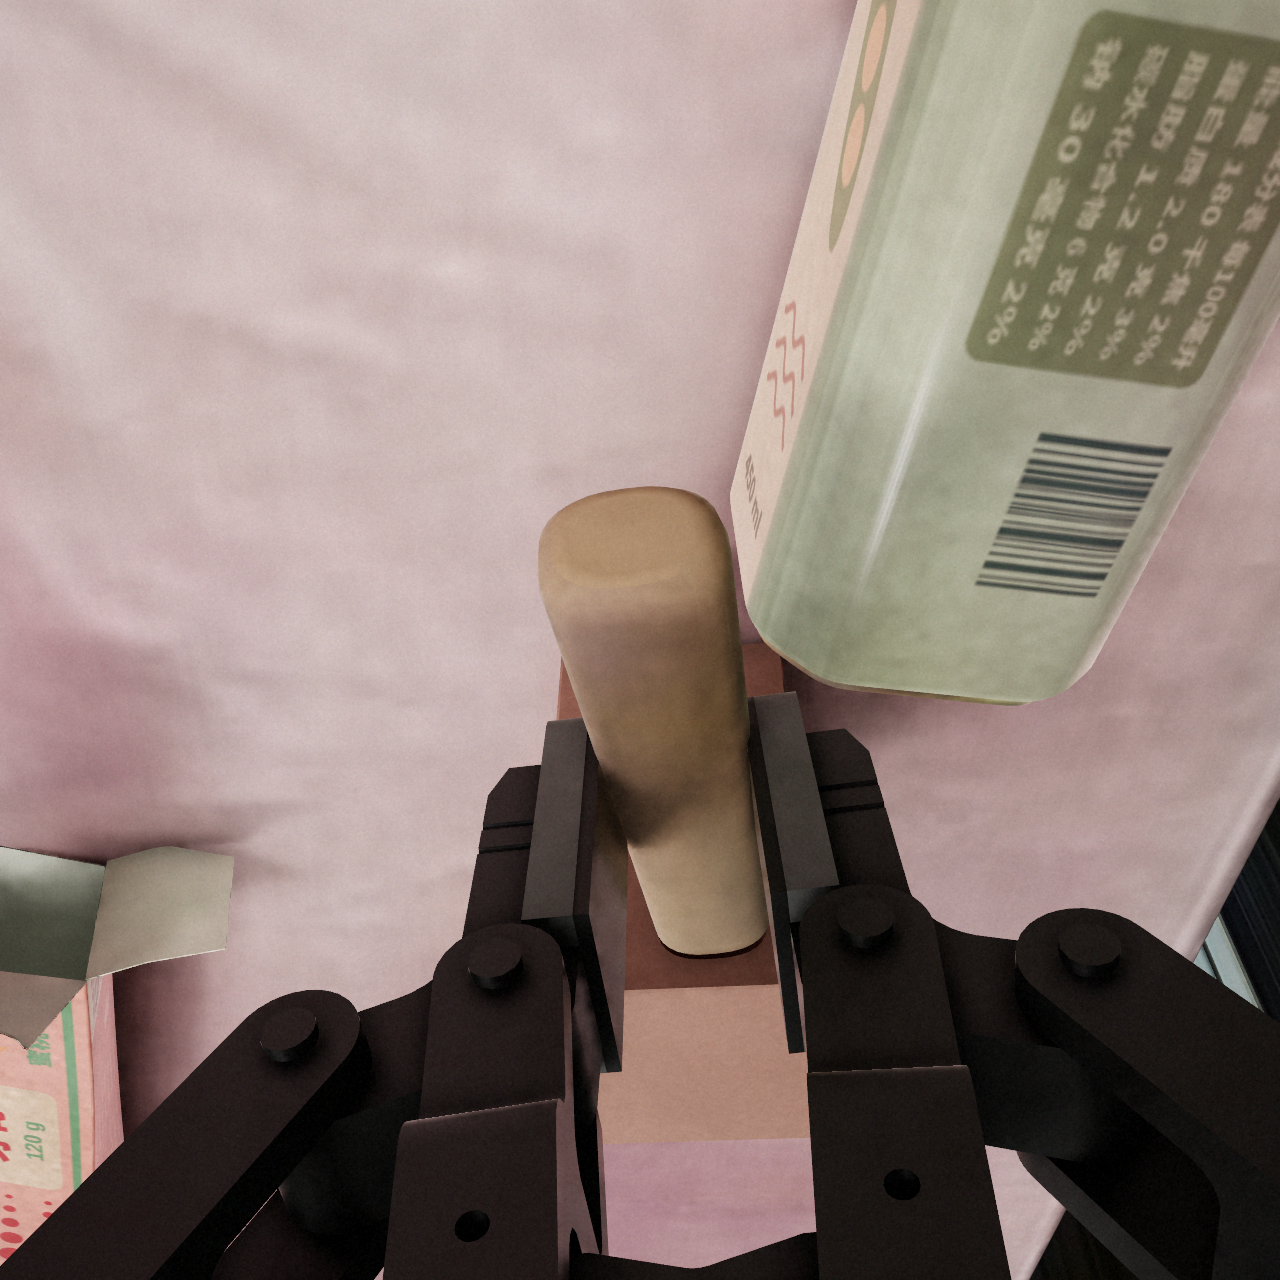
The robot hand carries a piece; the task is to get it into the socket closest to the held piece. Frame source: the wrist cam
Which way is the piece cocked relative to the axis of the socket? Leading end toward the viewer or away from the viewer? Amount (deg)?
Away, 17°

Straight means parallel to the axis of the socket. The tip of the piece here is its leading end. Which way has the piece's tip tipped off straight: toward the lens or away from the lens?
Away from the lens, by 17°.

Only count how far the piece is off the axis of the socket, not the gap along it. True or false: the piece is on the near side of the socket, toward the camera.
True

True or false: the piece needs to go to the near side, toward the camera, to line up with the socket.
False
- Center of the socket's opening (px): (711, 922)
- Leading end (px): (712, 914)
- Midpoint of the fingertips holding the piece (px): (682, 802)
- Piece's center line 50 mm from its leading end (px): (682, 779)
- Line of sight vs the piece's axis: 19°
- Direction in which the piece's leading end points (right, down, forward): [0.12, 0.51, 0.85]
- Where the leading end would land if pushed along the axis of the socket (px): (716, 976)
